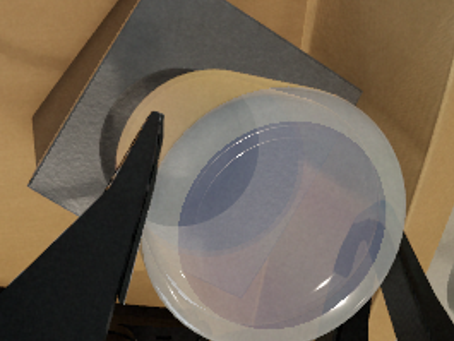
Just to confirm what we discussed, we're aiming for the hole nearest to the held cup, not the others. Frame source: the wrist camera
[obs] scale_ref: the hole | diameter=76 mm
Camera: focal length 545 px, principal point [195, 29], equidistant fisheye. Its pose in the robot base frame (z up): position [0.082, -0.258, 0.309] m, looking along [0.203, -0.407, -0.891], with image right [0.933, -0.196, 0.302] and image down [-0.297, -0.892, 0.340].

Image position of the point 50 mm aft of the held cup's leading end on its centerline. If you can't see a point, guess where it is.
[251, 199]
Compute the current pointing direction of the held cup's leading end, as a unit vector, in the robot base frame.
[0.01, -0.41, -0.91]
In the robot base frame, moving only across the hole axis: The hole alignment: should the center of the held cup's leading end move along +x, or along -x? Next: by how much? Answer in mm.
-x, 2.9 mm
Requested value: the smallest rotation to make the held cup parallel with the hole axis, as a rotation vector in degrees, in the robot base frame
[0, 1, 0]
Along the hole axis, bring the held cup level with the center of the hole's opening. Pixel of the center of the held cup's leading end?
[185, 143]
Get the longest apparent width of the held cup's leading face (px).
192 px
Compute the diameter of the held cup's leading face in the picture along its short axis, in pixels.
183 px
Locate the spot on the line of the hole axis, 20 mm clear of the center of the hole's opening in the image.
[188, 156]
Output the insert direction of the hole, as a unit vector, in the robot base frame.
[0.00, -0.41, -0.91]
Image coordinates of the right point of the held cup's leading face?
[304, 161]
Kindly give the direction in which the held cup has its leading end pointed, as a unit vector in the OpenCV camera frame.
[-0.18, 0.06, 0.98]
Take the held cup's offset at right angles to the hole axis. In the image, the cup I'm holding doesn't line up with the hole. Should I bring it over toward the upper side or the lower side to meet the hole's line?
lower
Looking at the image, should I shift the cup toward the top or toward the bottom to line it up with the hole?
Shift it toward the bottom of the image.
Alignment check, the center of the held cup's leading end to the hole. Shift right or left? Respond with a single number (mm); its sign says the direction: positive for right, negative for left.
-2.3
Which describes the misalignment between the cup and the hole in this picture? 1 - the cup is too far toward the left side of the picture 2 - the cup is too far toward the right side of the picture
2
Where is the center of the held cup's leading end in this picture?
[213, 166]
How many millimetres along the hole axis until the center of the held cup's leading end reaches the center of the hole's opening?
Unclear when looking along the axis: probably 36 to 63 mm. A look from the side would help.
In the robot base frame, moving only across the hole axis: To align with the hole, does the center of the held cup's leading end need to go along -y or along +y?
-y
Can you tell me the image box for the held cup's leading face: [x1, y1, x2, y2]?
[116, 69, 303, 256]
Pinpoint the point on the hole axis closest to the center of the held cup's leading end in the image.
[207, 173]
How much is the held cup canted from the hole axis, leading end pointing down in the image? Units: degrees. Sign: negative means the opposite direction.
0
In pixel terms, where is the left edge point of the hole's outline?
[99, 150]
